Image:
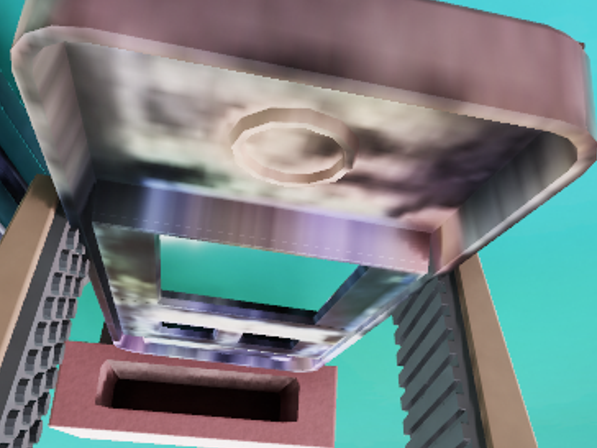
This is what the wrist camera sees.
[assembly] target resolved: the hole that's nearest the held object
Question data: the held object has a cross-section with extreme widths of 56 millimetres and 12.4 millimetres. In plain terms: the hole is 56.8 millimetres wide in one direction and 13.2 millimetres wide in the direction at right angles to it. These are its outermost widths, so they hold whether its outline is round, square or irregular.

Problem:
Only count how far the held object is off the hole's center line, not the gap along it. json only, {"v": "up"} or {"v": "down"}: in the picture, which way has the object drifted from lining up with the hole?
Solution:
{"v": "up"}
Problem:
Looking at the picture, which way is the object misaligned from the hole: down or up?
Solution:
Up
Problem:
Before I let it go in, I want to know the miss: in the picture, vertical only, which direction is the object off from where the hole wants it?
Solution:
Up
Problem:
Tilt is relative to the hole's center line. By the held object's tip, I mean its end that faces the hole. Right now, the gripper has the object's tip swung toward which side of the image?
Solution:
Left
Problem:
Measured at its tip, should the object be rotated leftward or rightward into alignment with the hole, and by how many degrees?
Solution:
Rightward, 1.6°
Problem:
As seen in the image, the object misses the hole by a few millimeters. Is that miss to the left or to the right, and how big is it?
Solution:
To the right, 4.5 mm
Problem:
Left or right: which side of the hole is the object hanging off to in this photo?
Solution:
right
